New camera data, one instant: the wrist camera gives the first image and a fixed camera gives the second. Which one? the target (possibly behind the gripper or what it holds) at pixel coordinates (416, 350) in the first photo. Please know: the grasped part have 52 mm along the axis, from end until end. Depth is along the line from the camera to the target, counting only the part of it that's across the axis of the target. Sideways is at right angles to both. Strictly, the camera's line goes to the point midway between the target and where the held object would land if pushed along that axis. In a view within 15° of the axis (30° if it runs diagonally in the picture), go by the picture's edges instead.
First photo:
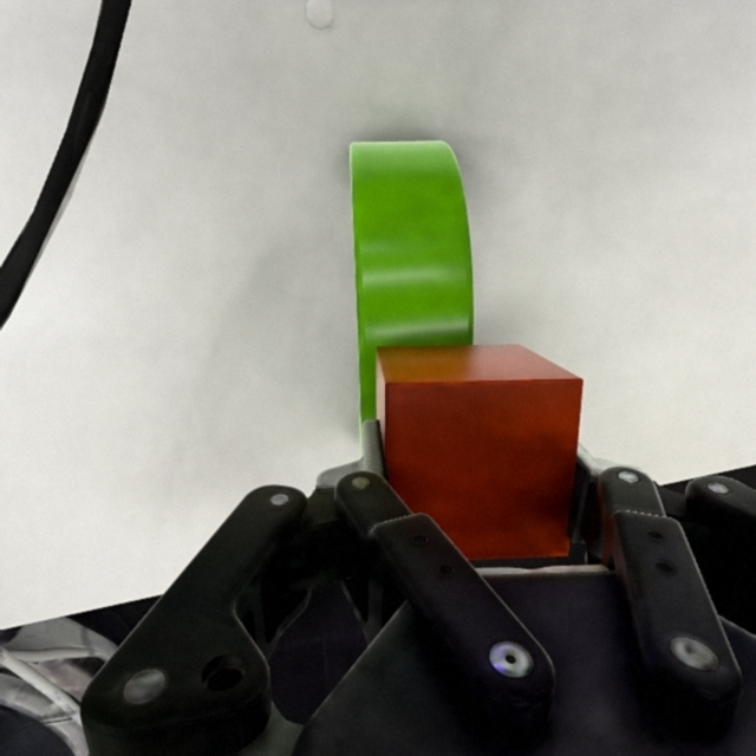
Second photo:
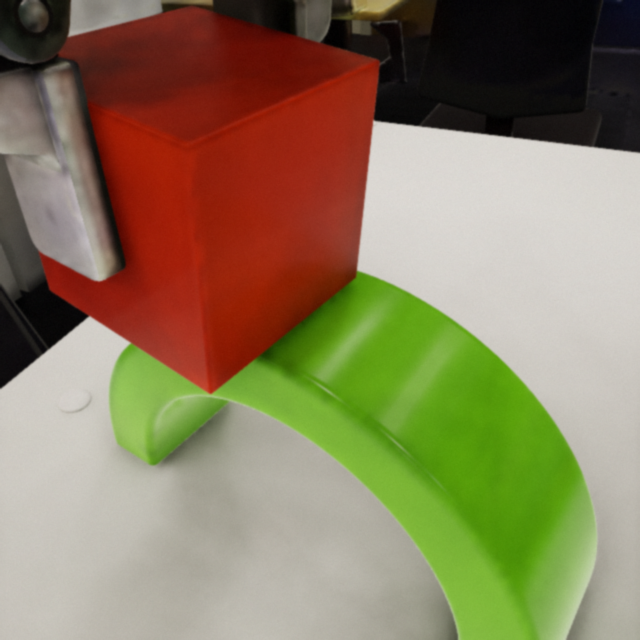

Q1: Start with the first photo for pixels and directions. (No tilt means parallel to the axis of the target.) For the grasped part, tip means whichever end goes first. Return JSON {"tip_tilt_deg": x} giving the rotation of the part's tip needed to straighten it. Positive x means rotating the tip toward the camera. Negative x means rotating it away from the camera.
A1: {"tip_tilt_deg": 6}

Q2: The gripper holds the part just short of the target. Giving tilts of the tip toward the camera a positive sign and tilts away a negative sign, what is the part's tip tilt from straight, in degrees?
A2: -6°

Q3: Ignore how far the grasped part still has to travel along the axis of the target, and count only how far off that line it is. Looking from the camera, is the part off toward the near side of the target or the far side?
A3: Far side

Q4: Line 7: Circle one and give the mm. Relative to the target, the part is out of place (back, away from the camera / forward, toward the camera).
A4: Back, away from the camera, 25 mm

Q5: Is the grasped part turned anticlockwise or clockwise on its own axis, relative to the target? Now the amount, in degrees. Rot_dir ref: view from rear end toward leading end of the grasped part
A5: 1° clockwise

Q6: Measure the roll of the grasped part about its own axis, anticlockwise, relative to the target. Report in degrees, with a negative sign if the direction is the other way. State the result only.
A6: -1

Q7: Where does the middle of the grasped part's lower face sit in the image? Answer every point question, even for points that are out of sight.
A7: (446, 414)

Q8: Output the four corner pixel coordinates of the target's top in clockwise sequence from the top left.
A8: (357, 318), (474, 313), (472, 380), (360, 385)

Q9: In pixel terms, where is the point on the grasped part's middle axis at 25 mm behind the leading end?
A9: (460, 438)

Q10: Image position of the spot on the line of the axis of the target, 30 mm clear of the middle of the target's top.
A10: (429, 379)

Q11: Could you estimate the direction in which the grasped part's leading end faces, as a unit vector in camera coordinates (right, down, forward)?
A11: [-0.05, -0.23, 0.97]

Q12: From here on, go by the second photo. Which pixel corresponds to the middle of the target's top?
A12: (314, 308)

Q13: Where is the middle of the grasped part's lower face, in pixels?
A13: (208, 284)

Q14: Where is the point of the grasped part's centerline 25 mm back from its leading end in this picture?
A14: (202, 188)

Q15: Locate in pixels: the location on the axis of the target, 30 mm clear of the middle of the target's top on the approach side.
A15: (308, 189)

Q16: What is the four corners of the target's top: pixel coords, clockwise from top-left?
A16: (216, 336), (321, 255), (404, 283), (305, 377)

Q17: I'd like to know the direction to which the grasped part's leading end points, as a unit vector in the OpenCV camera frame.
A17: [-0.06, 0.76, 0.65]

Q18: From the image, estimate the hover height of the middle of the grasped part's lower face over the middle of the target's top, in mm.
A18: 4

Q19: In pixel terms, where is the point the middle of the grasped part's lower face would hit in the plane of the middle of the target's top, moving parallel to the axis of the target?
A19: (211, 299)

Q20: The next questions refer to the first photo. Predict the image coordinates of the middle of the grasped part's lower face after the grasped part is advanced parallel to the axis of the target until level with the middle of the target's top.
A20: (444, 409)

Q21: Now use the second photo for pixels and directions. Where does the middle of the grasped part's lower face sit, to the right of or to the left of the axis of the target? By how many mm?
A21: 24 mm left

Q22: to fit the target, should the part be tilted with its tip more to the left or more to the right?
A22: right

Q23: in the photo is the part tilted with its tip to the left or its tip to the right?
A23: left
